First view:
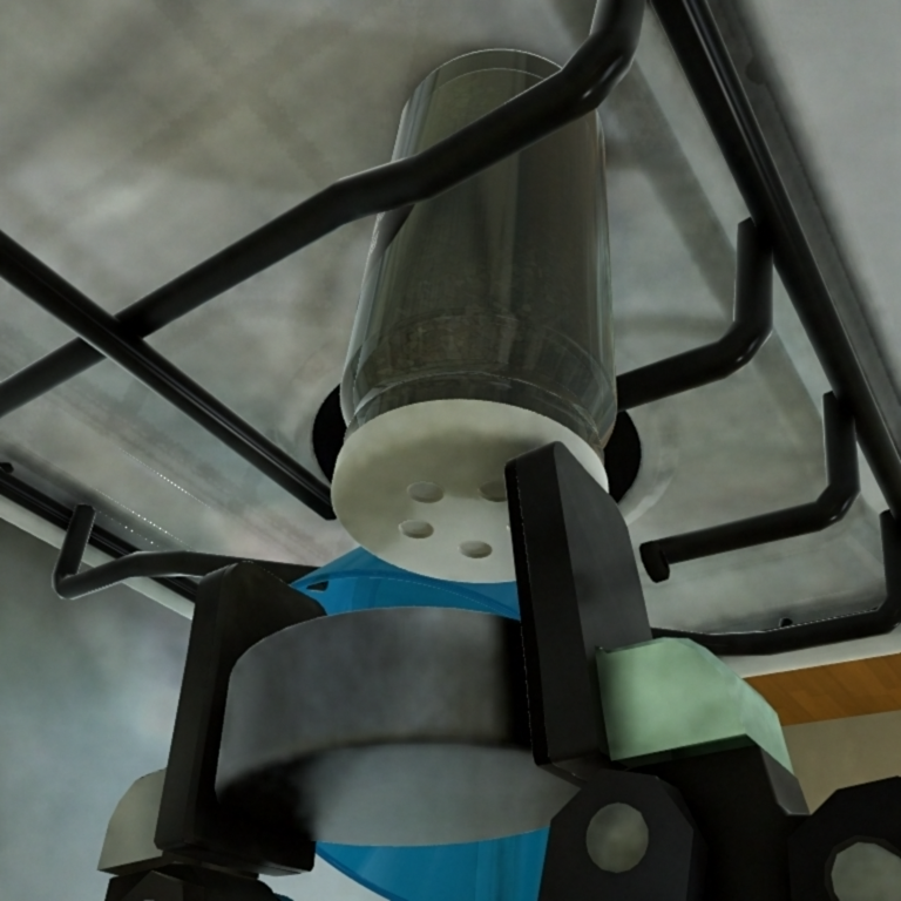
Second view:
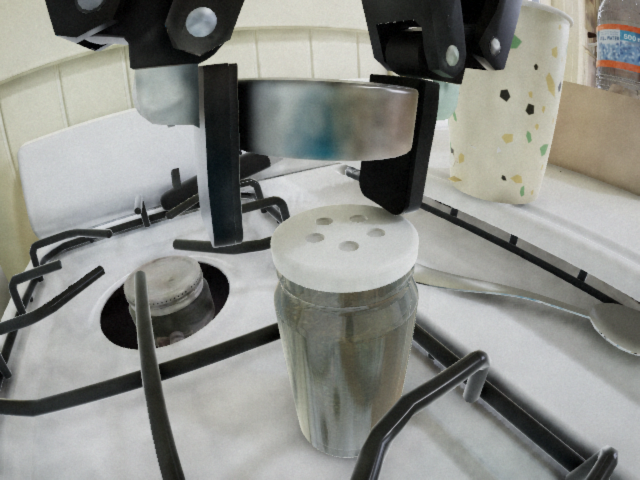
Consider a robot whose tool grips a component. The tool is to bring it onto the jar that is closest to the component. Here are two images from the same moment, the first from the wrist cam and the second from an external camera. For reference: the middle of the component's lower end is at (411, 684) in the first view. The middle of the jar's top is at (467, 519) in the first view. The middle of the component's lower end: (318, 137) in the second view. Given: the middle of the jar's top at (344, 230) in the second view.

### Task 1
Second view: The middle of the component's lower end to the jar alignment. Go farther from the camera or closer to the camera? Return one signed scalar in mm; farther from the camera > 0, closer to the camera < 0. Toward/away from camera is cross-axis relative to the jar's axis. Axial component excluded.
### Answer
0

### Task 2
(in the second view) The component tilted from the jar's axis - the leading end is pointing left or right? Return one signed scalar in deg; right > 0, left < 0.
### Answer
-6.3

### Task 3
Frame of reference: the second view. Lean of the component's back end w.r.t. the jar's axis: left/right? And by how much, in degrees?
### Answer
6.3° right

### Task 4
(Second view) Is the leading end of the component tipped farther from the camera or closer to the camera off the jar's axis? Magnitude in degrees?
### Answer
0.6° farther

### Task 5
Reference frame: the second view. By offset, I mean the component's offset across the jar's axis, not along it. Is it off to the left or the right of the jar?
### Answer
left
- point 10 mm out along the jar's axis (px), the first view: (462, 582)
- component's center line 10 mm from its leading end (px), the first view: (411, 767)
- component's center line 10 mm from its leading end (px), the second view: (320, 96)
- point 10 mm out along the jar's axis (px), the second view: (343, 194)
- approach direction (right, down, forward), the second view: [0.06, 0.88, 0.47]
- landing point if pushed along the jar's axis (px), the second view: (324, 230)
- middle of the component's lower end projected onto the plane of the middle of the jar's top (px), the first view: (430, 517)
